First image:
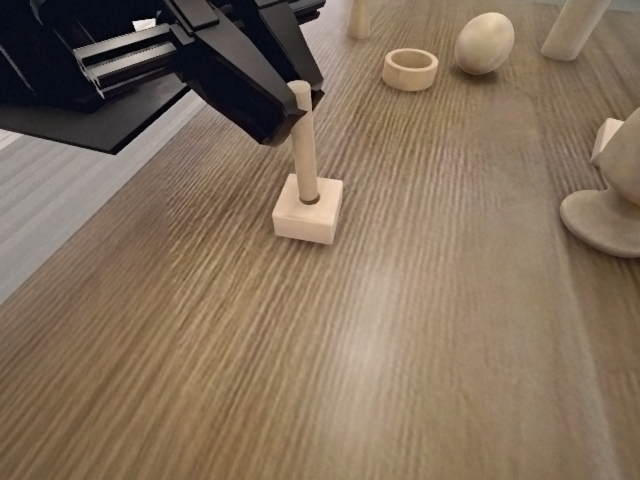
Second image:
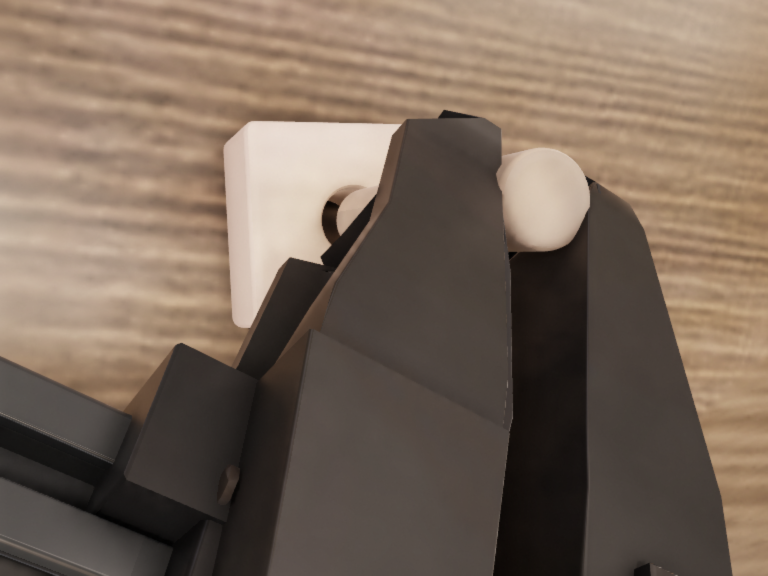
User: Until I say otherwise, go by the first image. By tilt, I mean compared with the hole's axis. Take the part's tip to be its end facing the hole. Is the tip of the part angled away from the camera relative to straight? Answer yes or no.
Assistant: no
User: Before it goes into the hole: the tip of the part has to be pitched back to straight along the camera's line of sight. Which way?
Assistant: Away from the lens
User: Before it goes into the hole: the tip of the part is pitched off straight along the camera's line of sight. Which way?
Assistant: Toward the lens
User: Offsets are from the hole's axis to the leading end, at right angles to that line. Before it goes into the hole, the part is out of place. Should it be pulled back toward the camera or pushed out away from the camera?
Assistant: Pushed out
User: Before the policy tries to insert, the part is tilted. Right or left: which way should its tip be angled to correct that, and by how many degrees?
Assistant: Left, 2 degrees
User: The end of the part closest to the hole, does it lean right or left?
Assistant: It leans right.
